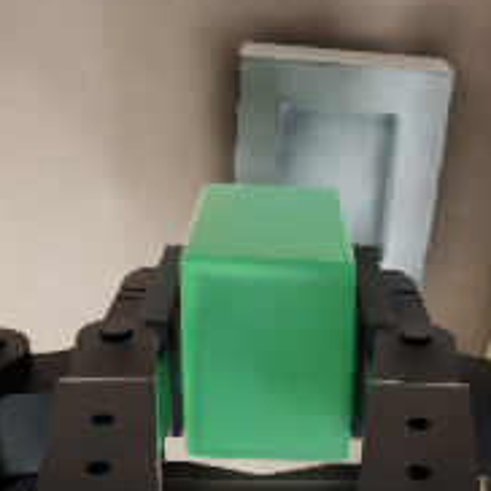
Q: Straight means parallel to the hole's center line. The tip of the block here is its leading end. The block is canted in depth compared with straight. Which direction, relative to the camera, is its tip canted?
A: Away from the camera

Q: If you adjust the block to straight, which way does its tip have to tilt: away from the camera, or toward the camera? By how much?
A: Toward the camera, 5 degrees

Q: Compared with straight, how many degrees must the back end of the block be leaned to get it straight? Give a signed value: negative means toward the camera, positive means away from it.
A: +5°

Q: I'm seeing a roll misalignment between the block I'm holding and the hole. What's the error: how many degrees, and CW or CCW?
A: 3° CCW

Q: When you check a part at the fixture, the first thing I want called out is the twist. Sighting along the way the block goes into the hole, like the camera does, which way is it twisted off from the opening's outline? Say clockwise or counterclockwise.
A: counterclockwise

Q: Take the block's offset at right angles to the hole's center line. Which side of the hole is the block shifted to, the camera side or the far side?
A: The far side, 6 mm.

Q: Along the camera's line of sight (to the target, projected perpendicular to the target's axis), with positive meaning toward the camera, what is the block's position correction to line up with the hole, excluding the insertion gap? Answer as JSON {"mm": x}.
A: {"mm": 6}

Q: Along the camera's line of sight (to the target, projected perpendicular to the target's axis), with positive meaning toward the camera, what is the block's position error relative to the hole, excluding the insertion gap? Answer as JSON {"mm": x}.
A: {"mm": -6}

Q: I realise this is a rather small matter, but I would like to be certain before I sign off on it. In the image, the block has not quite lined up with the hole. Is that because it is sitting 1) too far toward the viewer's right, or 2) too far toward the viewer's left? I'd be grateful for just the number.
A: 2

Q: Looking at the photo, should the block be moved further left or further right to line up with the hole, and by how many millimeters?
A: Further right, 15 mm
